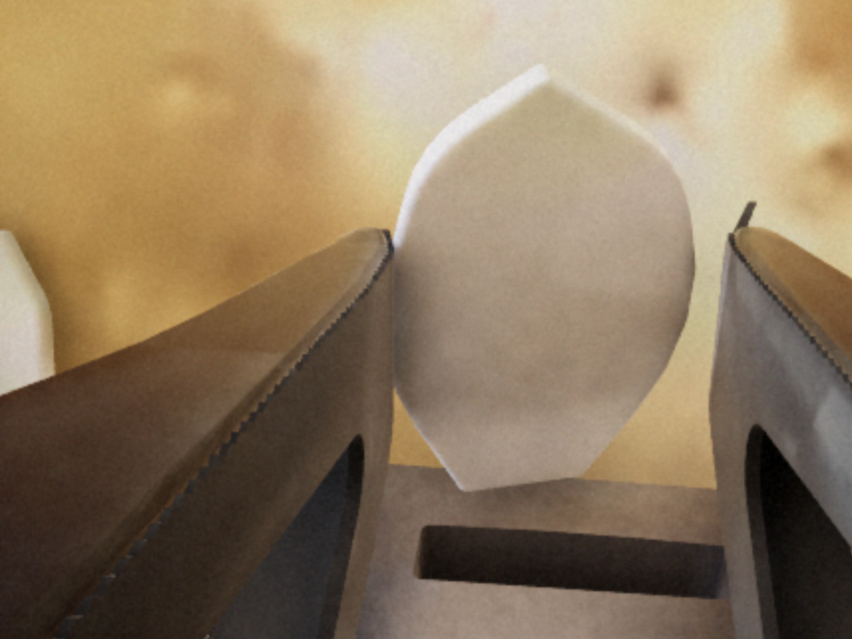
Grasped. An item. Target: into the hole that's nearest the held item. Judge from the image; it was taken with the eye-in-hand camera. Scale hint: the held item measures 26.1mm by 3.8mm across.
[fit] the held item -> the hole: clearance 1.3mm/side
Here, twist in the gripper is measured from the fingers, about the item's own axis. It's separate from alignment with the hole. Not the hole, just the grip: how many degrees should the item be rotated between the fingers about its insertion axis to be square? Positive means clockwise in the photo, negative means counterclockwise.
10°
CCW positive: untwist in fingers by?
-10°
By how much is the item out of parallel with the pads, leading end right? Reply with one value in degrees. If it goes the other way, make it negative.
-3
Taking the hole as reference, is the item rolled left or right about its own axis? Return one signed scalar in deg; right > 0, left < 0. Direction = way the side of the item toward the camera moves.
10
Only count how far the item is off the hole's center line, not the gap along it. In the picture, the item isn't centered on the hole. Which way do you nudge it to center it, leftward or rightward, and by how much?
Rightward, 6.5 mm
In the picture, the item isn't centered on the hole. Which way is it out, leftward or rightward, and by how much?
Leftward, 6.5 mm
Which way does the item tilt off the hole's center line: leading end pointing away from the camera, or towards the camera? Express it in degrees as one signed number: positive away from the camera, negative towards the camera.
-1
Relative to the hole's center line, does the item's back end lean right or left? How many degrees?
0°
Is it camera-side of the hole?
No.
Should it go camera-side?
Yes.
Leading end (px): [516, 478]
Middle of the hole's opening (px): [576, 560]
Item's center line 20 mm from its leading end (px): [536, 301]
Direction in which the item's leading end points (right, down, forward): [-0.13, 0.88, 0.46]
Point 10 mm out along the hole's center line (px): [589, 479]
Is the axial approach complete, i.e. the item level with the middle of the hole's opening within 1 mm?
No
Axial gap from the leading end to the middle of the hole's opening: 3.9 mm
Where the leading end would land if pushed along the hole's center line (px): [513, 508]
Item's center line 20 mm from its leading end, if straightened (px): [537, 303]
